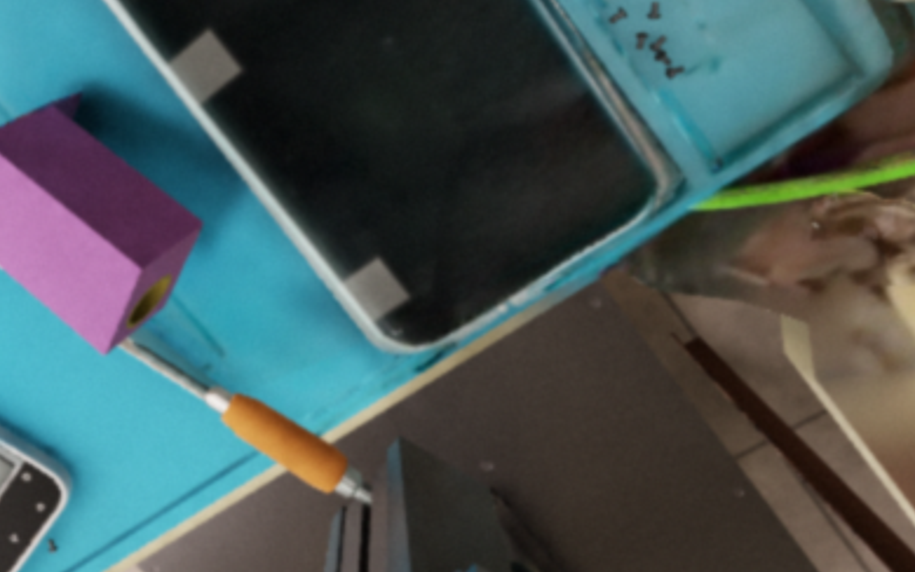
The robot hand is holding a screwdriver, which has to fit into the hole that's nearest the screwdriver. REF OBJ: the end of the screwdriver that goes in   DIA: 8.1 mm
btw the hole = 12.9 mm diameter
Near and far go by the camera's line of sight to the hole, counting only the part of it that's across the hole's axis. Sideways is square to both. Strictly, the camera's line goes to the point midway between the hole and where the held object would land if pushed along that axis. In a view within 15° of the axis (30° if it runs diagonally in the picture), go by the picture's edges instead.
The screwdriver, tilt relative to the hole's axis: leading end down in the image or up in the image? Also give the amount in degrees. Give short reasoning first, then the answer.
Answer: Leading end at [132, 343]
50 mm back along its center line: [325, 467]
If it were straight, that would be at [312, 495]
The difference has a component of 29.8 px up in the image
At about 4.83 px/mm, that's 29.8 / 4.83 = 6.2 mm
Its back end leans asin(6.2 / 50) = 7° that way, so its leading end points down in the image
=> Down, 7°

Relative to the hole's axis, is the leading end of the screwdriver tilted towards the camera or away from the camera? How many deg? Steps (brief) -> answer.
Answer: If it were straight, the screwdriver would be seen about 77° from end-on
It's seen about 84° from end-on
Its back end leans 84 - 77 = 7° away from the camera, so its leading end points towards the camera
=> Towards, 7°

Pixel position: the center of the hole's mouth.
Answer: [149, 301]

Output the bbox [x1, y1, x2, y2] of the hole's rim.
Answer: [129, 278, 168, 324]

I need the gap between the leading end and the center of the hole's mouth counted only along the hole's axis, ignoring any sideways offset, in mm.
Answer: 3.3 mm

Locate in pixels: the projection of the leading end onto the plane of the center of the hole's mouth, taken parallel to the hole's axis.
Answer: [121, 334]
